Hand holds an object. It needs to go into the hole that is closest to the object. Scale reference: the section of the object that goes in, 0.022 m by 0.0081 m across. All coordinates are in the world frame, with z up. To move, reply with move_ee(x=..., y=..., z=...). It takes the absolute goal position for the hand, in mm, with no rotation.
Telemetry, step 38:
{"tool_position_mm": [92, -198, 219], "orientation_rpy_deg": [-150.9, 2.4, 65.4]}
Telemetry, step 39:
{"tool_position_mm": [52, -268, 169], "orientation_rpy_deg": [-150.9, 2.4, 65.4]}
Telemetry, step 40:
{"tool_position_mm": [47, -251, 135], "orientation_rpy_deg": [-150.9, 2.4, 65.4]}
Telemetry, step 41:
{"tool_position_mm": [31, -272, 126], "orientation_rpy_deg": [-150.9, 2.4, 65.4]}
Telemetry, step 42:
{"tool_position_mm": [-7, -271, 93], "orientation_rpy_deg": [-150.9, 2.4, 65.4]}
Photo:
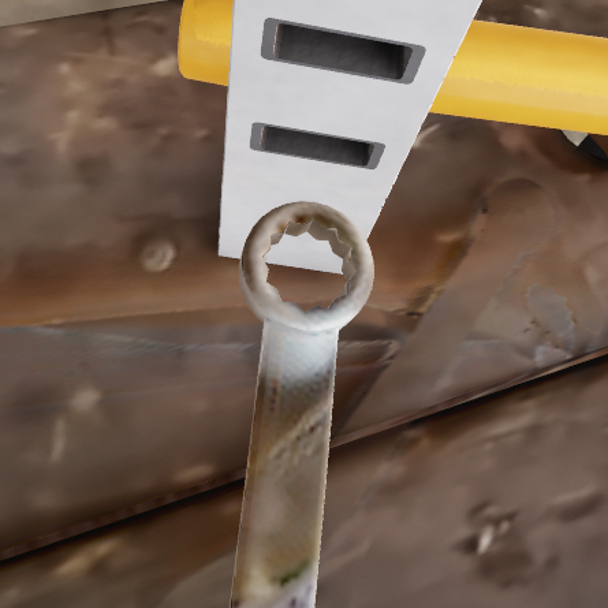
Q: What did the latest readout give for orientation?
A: [-150.9, 2.4, 65.4]

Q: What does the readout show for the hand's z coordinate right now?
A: 93

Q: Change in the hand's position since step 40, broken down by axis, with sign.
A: [-54, -20, -42]

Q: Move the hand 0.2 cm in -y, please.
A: move_ee(x=-7, y=-273, z=93)
